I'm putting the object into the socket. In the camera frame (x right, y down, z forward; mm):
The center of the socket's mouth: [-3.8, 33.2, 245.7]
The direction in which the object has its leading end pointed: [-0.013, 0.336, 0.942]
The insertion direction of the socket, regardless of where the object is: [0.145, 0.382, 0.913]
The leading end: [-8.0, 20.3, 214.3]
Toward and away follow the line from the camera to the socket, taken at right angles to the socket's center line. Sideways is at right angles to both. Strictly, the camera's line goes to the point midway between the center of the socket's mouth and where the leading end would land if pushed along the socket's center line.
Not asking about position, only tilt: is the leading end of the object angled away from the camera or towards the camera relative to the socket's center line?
Away
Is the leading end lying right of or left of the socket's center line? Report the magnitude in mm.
0.6 mm right
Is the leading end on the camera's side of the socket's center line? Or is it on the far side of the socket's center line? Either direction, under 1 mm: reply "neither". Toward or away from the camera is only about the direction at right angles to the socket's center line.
neither
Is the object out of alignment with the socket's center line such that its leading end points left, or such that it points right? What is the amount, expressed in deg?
6 degrees left
